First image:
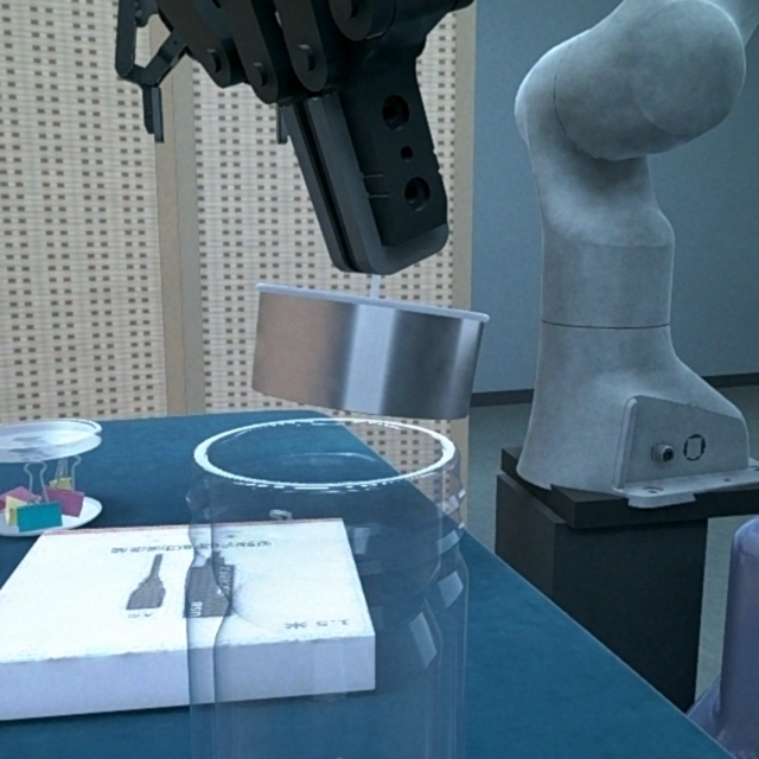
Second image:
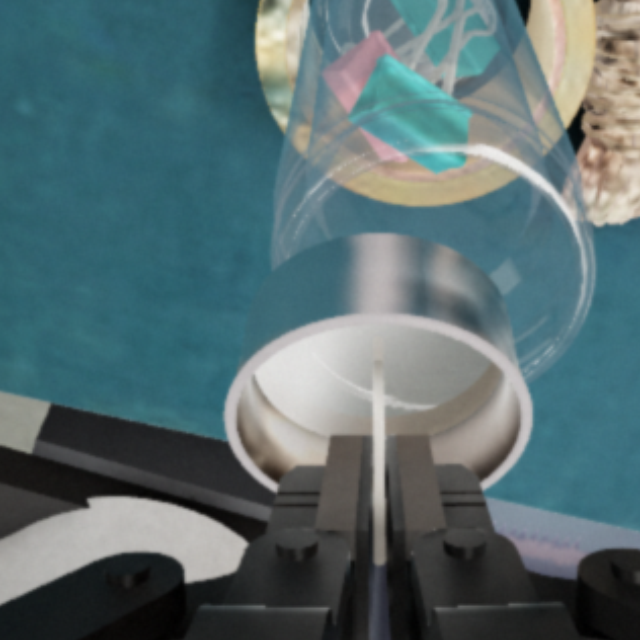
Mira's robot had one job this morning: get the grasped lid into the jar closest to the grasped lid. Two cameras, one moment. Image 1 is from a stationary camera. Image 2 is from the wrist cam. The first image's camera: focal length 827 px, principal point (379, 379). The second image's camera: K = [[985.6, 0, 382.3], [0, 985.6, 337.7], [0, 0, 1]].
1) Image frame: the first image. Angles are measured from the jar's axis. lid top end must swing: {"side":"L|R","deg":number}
{"side":"L","deg":8.0}
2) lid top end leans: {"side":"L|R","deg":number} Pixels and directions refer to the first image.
{"side":"R","deg":8.0}
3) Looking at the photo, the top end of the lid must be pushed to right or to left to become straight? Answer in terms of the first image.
left
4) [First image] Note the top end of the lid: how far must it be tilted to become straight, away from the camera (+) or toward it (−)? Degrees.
-5.5°
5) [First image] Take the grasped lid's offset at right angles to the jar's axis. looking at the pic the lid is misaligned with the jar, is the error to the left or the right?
to the right
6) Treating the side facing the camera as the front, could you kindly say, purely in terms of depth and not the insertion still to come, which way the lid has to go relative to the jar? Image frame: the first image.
Toward the back
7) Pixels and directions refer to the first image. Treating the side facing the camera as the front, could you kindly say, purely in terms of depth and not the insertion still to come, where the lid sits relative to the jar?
In front of it
